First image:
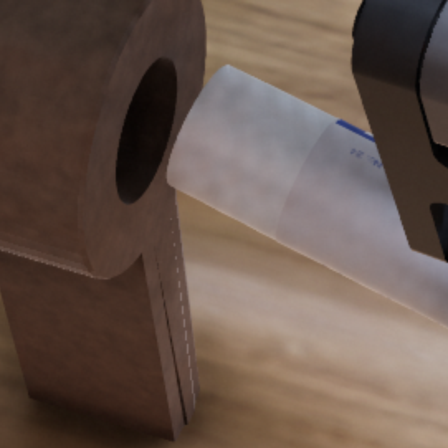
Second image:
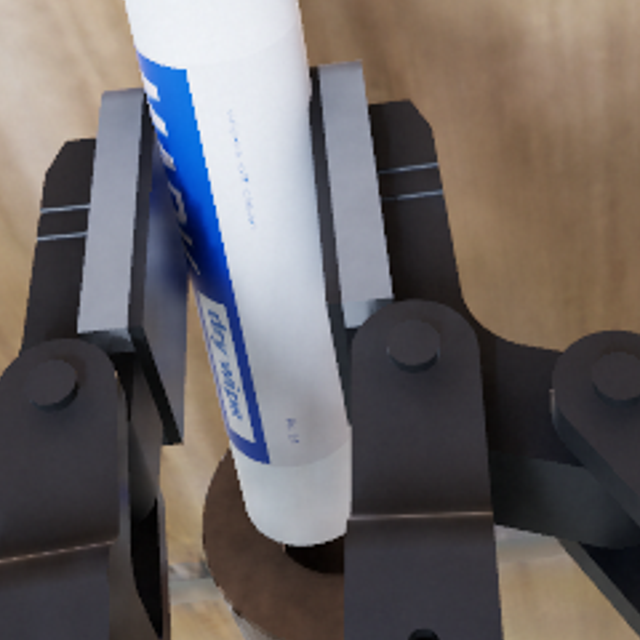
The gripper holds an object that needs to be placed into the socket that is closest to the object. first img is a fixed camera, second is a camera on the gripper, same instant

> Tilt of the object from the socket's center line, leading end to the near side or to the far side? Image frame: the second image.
Near side
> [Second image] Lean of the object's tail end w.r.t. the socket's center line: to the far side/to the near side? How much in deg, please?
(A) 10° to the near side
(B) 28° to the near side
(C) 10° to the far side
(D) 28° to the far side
C
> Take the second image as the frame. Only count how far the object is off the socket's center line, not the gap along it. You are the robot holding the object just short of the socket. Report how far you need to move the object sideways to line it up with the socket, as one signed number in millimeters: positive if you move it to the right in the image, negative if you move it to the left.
+3.7 mm
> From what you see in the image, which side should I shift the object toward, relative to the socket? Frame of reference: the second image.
The right
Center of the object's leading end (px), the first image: (198, 124)
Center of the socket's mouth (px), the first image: (147, 130)
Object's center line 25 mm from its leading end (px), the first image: (362, 207)
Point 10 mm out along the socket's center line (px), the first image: (216, 150)
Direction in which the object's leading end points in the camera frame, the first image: [-0.89, -0.45, 0.07]
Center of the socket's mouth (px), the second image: (339, 507)
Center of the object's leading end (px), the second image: (308, 493)
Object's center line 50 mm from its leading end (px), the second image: (256, 228)
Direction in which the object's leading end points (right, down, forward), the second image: [0.13, 0.81, 0.57]
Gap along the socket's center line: 5.9 mm
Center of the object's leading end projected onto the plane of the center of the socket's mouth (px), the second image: (315, 512)
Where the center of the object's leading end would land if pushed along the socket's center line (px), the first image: (158, 112)
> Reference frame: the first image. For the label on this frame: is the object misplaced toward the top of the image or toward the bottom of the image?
Top
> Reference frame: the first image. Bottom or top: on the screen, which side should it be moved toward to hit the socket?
bottom
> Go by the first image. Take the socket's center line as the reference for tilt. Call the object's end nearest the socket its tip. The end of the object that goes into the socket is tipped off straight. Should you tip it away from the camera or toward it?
away
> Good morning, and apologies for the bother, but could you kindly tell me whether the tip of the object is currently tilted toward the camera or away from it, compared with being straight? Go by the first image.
Toward
